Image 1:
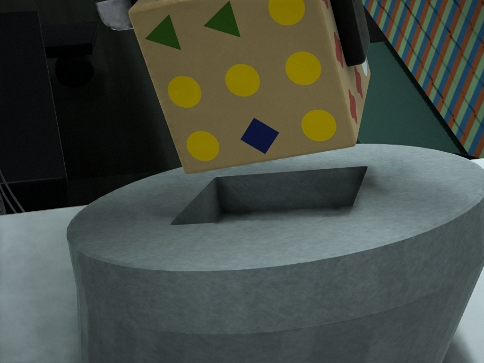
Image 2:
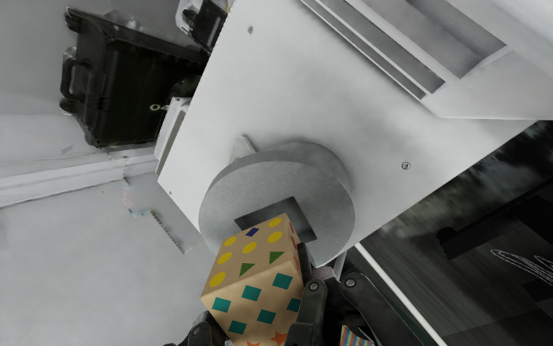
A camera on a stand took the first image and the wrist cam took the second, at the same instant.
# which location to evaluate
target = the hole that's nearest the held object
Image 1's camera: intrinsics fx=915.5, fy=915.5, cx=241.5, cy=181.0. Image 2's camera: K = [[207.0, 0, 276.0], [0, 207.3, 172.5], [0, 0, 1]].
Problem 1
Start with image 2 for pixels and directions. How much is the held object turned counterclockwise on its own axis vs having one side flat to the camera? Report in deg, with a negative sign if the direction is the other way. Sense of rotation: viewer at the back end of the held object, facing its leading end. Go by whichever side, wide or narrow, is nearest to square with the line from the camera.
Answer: 28

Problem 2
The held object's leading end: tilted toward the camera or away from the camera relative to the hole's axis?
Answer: away

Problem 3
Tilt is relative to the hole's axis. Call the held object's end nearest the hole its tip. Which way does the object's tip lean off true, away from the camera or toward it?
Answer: Away

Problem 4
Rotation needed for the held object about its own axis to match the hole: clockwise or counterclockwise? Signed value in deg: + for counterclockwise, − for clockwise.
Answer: 1

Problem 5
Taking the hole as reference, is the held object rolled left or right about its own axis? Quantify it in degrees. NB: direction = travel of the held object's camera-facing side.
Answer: right, 1°

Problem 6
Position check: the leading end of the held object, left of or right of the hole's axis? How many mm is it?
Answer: left, 8 mm

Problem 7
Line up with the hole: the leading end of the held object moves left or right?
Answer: right
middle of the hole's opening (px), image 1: [274, 193]
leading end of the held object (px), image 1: [282, 123]
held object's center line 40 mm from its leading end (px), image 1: [250, 14]
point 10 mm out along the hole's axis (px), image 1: [271, 166]
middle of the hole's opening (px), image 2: [277, 229]
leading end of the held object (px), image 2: [269, 252]
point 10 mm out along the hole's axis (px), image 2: [277, 237]
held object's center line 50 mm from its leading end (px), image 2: [266, 304]
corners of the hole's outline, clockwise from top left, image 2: [233, 219], [293, 195], [317, 239], [264, 257]
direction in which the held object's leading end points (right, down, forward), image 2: [-0.01, -0.28, 0.96]
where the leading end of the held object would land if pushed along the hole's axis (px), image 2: [269, 229]
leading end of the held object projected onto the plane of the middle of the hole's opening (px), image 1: [291, 195]
